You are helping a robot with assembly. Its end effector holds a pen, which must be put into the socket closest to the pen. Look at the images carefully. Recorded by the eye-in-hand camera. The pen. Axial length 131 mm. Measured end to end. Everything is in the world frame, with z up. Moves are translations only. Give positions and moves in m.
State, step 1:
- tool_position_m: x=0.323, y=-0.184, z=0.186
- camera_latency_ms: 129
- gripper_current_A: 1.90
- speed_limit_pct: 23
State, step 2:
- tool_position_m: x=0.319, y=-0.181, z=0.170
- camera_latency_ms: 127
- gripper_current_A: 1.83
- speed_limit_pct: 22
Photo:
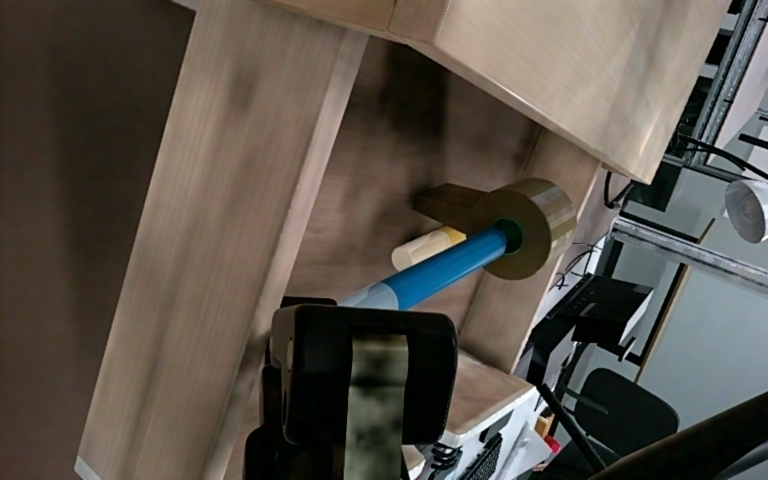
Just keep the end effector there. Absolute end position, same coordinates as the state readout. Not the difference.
x=0.319, y=-0.181, z=0.170
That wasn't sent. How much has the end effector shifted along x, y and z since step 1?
x=-0.004, y=0.003, z=-0.016
